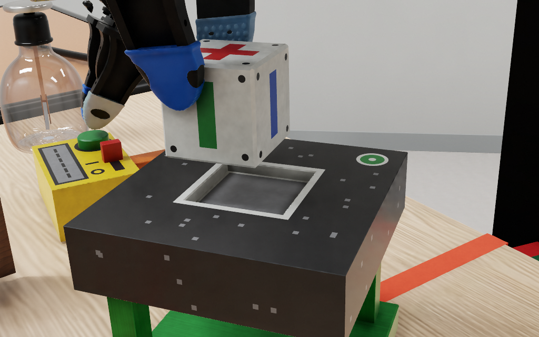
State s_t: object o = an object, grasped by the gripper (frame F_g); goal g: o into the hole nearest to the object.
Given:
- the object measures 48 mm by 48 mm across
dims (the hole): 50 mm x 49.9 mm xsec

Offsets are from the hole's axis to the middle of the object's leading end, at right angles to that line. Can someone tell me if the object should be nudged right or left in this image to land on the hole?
It should be nudged right.

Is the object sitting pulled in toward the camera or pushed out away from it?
Pushed out away from the camera, 12 mm.
